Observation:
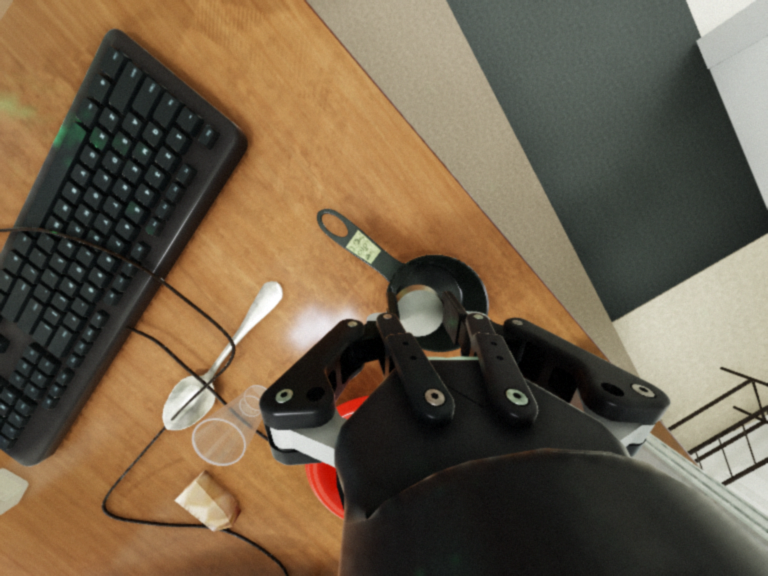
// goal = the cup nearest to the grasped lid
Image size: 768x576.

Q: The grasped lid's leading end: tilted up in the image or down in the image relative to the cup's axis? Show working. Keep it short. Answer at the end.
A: Leading end at (417, 308)
10 mm back along its center line: (419, 313)
If it were straight, that would be at (418, 312)
The difference has a component of 1.6 px down in the image
At about 1.34 px/mm, that's 1.6 / 1.34 = 1.2 mm
Its back end leans asin(1.2 / 10) = 7° that way, so its leading end points up in the image
=> Up
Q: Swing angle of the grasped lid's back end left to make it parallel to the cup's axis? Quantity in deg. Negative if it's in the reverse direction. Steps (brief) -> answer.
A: Leading end at (417, 308)
10 mm back along its center line: (419, 313)
If it were straight, that would be at (418, 312)
The difference has a component of 0.6 px right
At about 1.39 px/mm, that's 0.6 / 1.39 = 0.4 mm
Its back end leans asin(0.4 / 10) = 2° that way, so its leading end points left
=> 2
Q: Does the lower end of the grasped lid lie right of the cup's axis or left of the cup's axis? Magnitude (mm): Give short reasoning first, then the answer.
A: Leading end at (417, 308), cup at (437, 305)
Gap along the axis ≈ 18.2 mm
Pushed straight in, it lands at (414, 302)
Its miss has a component of 22.9 px left
Scale that way ≈ 1.19 px/mm
Offset = 22.9 / 1.19 = 19.2 mm
=> 19.2 mm left
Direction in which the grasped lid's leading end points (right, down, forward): [-0.02, -0.29, 0.96]
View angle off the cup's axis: 18°
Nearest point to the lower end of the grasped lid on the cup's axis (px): (442, 310)
